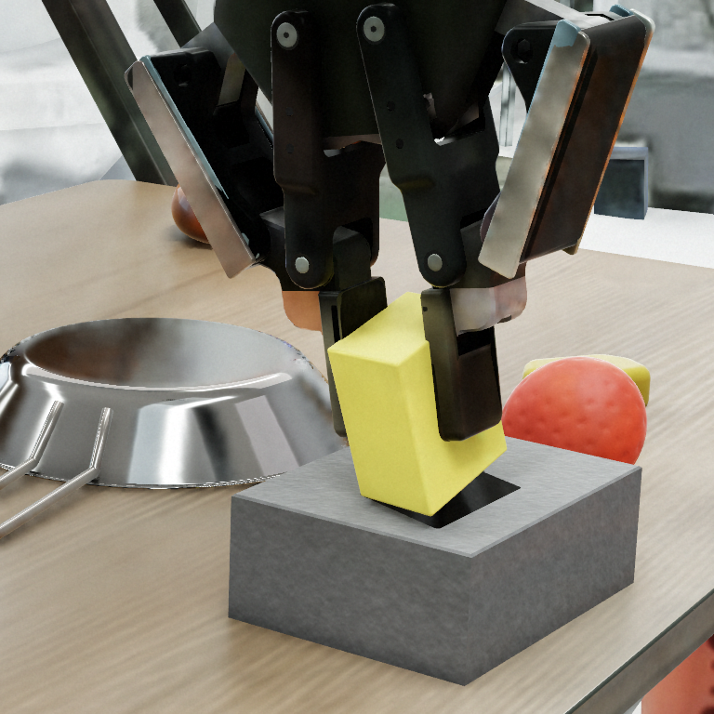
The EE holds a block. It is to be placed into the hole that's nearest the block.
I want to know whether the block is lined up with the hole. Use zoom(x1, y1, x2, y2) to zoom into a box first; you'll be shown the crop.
zoom(230, 270, 550, 590)
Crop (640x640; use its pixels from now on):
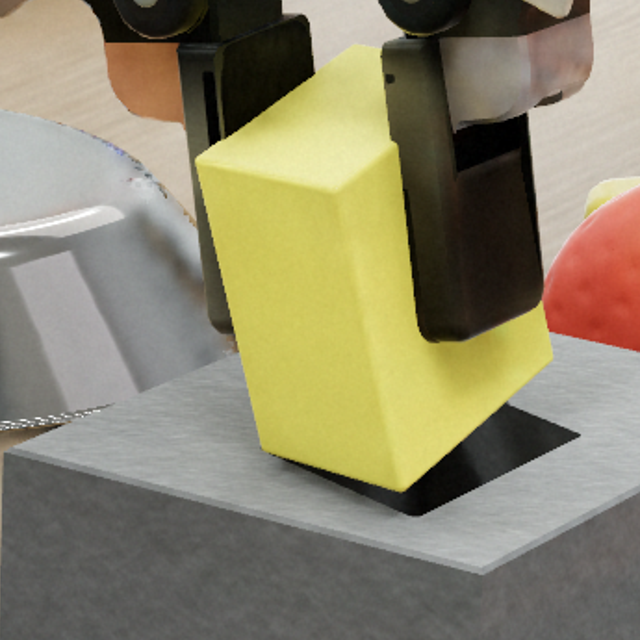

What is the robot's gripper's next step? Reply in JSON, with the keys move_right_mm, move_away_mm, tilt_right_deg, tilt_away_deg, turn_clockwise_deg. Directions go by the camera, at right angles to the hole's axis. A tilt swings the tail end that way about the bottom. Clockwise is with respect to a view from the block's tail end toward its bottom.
{"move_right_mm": 1.8, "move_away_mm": 4.8, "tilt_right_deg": 14, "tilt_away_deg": 5, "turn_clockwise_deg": 0}

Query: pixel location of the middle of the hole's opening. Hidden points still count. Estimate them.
[422, 441]

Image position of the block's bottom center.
[409, 406]

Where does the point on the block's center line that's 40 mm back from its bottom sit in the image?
[345, 114]

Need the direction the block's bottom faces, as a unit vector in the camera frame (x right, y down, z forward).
[0.21, 0.92, 0.32]

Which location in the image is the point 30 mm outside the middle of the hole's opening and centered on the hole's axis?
[433, 216]

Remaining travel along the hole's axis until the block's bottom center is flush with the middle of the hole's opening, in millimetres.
6.2 mm

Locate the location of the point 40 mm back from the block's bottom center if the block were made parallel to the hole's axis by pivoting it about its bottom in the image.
[424, 101]
